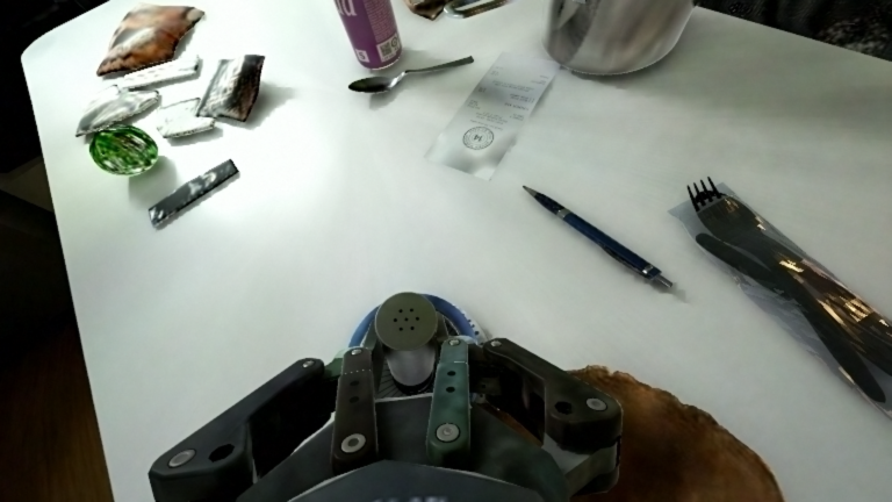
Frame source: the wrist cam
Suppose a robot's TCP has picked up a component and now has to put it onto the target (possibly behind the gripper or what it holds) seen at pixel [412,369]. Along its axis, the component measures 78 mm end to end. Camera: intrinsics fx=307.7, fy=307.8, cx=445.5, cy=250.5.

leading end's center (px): (411, 361)
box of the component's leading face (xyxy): [389, 339, 433, 385]
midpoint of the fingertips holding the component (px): (409, 332)
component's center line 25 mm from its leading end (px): (410, 351)
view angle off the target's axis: 16 degrees
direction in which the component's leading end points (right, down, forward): [-0.06, 0.57, 0.82]

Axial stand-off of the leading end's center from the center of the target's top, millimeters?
Can't tell exactly at this size: roughly 0 to 19 mm. A closer look would settle it.
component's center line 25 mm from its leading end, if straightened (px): (401, 356)
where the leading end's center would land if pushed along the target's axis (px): (413, 362)

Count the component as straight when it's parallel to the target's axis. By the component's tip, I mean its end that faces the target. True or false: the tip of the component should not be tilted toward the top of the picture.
False

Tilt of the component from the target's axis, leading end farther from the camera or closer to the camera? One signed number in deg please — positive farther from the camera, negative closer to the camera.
8

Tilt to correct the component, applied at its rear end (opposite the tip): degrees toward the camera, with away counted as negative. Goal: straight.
-8°
